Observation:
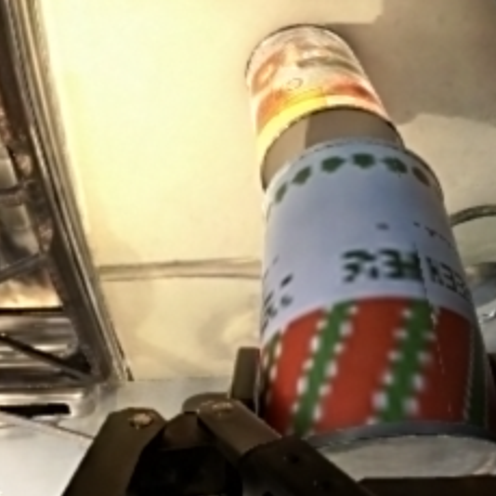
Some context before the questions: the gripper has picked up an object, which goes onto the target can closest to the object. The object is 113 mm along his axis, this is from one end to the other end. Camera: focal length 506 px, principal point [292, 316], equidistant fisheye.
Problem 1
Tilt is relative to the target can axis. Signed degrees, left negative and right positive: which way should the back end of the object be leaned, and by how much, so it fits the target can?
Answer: +7°
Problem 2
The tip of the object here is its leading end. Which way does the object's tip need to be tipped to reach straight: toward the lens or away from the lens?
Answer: Toward the lens, by 3°.
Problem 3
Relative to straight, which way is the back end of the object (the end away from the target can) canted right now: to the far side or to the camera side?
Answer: Camera side
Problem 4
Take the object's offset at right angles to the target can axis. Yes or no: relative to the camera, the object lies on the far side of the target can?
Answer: No
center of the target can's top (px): [334, 170]
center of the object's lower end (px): [353, 212]
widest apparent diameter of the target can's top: 149 px
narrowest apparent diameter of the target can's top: 114 px
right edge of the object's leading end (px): [442, 193]
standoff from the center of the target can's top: 48.9 mm
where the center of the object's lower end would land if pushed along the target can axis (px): [331, 145]
